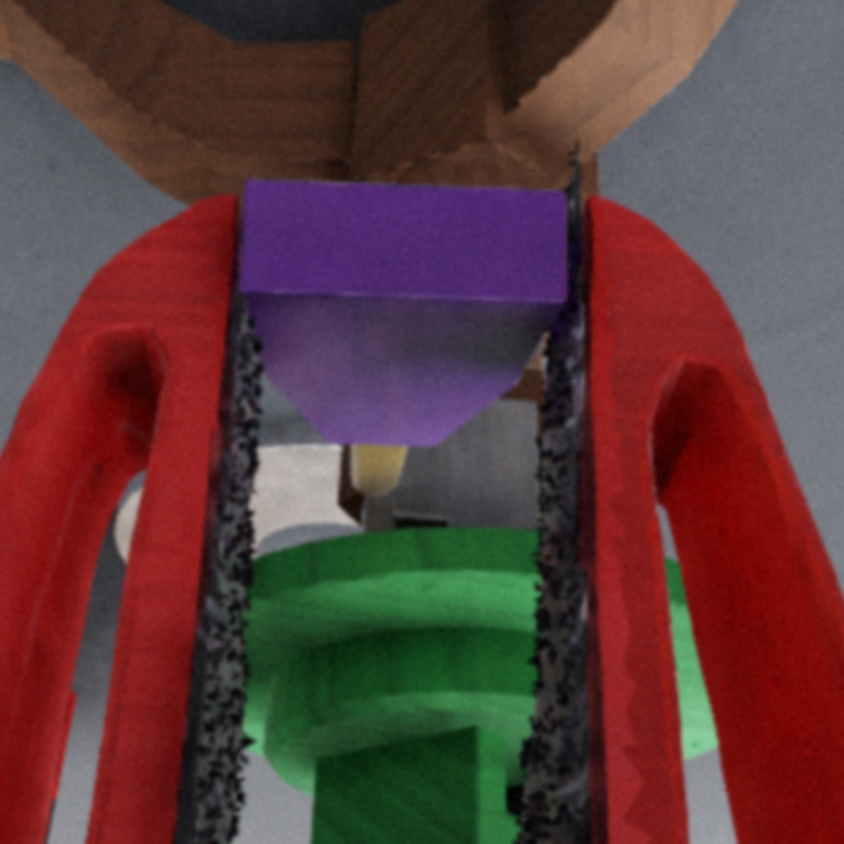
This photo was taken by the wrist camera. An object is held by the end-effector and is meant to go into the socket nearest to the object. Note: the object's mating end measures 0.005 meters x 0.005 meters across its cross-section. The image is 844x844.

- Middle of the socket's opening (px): (421, 539)
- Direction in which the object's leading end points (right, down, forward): [-0.02, 0.19, 0.98]
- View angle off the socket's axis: 27°
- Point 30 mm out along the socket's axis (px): (456, 389)
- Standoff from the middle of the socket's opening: 4.4 mm
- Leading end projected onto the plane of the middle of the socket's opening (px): (371, 493)
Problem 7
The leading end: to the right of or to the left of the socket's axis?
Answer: Left
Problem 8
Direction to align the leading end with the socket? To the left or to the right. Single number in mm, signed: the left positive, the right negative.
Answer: -6.5
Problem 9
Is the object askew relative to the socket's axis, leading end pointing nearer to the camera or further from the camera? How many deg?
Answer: 21° further
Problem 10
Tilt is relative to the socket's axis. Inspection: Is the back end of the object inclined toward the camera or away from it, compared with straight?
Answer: The back end is inclined 21° toward the camera.
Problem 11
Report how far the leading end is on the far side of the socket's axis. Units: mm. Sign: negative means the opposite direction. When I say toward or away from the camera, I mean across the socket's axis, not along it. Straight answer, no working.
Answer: +4.6
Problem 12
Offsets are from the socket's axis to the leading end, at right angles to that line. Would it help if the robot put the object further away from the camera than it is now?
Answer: No
